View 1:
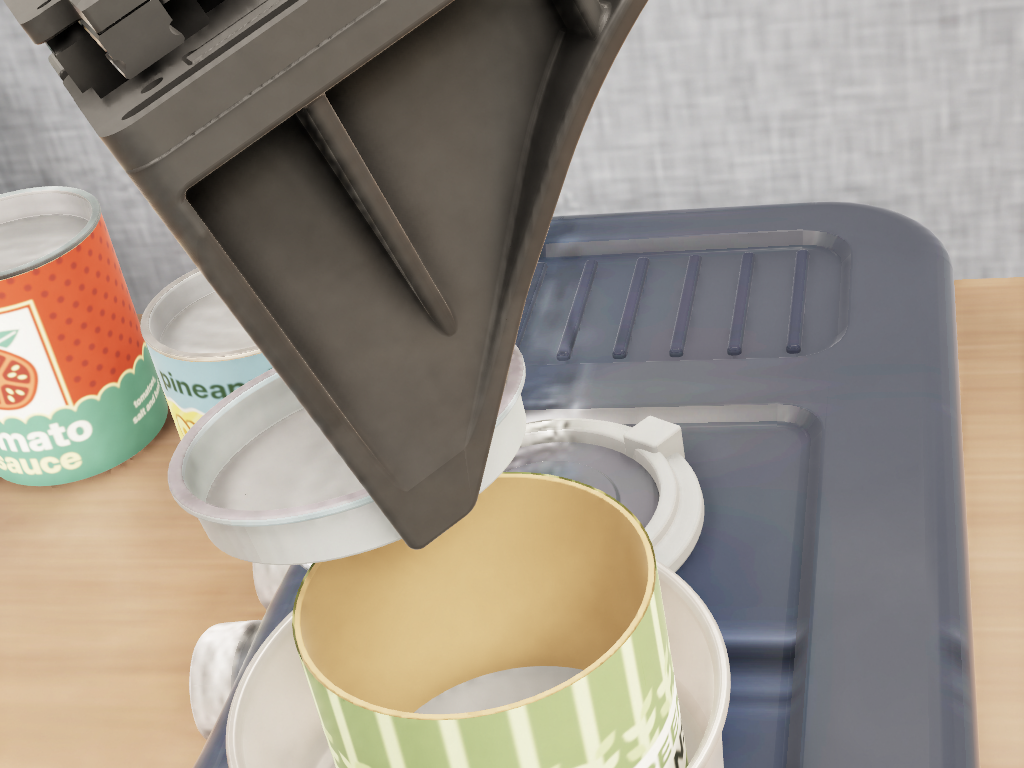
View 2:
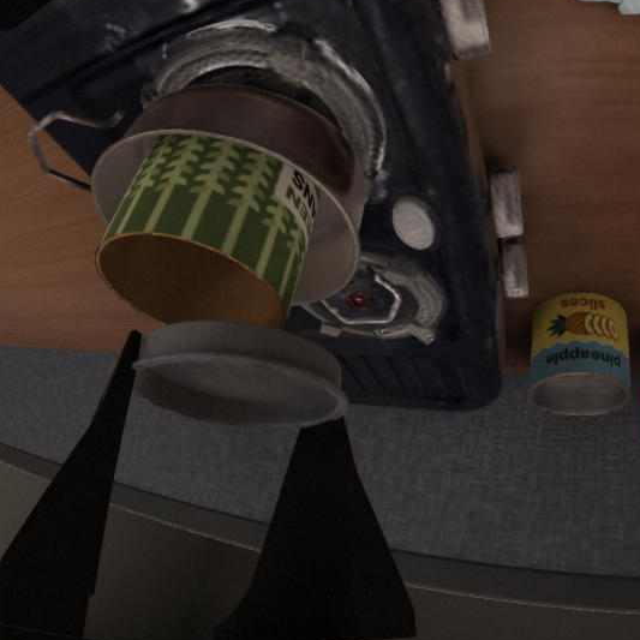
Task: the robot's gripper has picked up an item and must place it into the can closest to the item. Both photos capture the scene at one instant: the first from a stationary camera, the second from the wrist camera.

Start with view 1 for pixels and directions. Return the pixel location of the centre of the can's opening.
(472,584)

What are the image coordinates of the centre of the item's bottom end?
(365,465)

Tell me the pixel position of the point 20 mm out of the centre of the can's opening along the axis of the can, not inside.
(450,492)

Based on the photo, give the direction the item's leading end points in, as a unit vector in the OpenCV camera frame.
[0.28, 0.86, 0.43]

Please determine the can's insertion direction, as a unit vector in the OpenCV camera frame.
[0.17, 0.82, 0.54]

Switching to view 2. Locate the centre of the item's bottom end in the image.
(239,364)

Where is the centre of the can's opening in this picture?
(188,294)

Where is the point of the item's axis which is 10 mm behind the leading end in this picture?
(235,397)

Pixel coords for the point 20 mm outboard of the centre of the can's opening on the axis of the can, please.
(166,352)

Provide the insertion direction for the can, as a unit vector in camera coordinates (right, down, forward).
[0.27, -0.88, 0.38]

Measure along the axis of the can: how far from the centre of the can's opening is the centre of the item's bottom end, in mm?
17 mm

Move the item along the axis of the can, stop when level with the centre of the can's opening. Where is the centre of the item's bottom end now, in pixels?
(256,312)

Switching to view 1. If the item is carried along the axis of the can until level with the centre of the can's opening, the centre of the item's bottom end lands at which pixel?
(386,543)

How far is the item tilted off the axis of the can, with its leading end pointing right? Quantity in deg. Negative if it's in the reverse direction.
+5

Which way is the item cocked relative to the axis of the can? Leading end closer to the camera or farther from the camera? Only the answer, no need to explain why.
closer

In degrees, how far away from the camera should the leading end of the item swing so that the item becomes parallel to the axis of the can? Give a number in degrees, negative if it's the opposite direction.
+8

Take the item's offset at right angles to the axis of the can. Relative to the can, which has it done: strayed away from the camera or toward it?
away

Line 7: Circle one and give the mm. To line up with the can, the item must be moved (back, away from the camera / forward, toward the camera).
Forward, toward the camera, 18 mm

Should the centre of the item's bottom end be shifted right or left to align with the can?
right

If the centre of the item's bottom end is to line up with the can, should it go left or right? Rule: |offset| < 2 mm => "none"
right

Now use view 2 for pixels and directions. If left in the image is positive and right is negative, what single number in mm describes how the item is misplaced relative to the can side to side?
-21 mm

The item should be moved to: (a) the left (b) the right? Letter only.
a
